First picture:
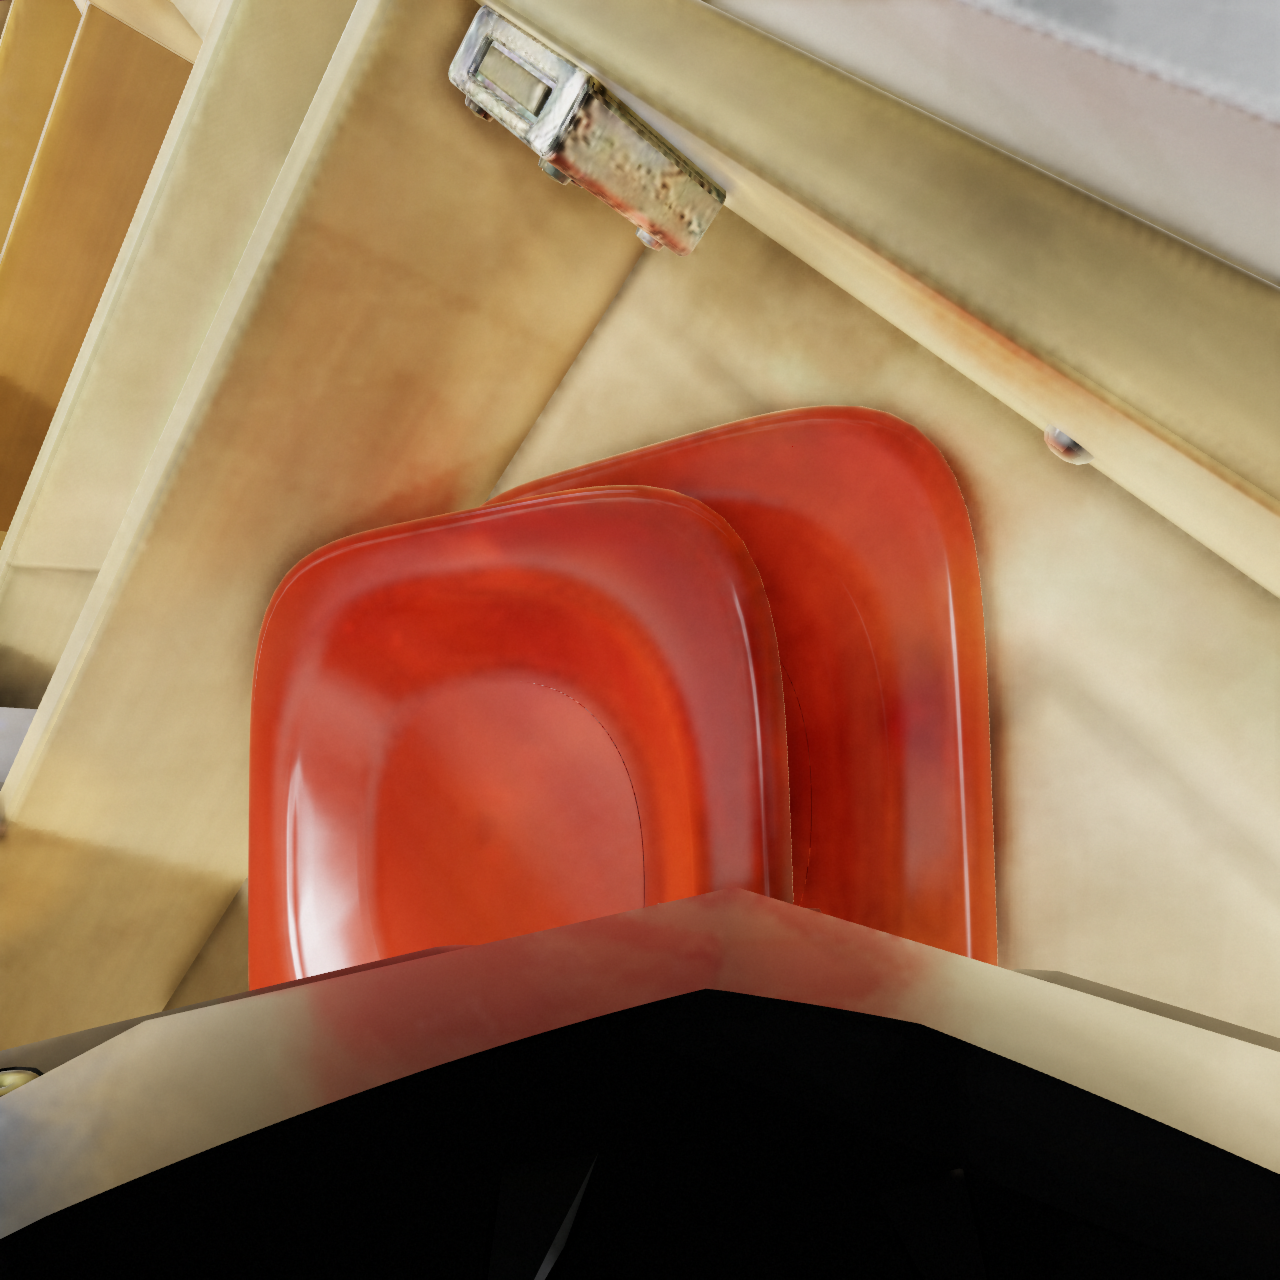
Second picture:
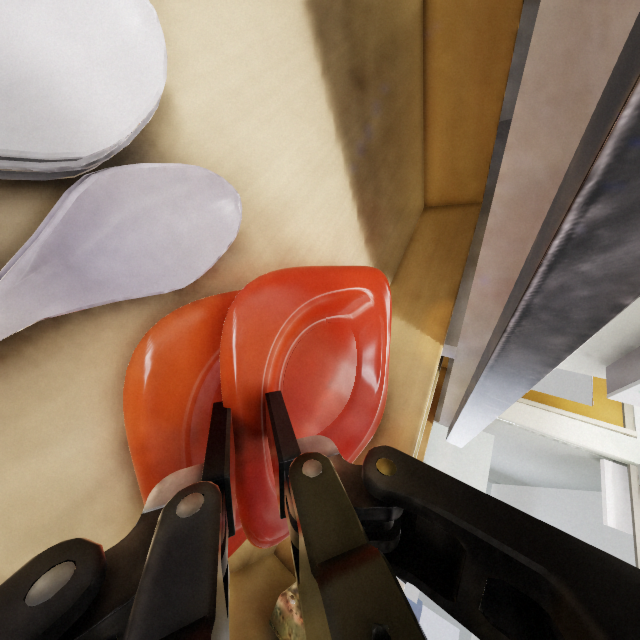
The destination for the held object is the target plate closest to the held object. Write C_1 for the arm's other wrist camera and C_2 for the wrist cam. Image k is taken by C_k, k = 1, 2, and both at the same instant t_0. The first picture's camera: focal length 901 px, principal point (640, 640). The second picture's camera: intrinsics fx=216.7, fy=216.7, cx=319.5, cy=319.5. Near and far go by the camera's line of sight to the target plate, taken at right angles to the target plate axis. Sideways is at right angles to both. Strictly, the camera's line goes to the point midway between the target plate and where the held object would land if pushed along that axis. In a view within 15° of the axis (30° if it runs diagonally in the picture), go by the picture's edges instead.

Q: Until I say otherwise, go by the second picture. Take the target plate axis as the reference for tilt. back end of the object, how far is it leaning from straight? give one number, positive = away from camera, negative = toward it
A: -7.7°
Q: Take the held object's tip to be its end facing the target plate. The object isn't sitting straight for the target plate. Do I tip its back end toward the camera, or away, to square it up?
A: Away
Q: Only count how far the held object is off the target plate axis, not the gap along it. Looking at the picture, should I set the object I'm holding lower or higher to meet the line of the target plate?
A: lower
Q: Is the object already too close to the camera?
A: No
